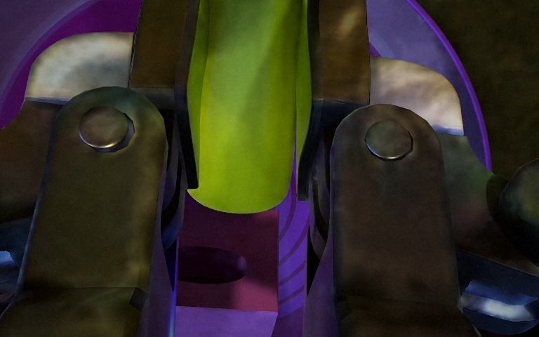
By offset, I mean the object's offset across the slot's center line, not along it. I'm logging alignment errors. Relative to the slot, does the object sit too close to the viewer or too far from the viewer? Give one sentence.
It sits too close to the viewer.
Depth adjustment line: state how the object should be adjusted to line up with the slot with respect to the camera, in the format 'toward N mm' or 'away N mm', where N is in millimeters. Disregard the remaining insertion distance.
away 2.4 mm
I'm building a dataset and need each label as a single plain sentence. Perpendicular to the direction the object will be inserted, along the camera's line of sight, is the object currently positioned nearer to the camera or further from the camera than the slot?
It is positioned nearer to the camera.
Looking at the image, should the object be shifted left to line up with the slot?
Yes
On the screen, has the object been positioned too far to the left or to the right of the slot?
It has been positioned too far to the right.
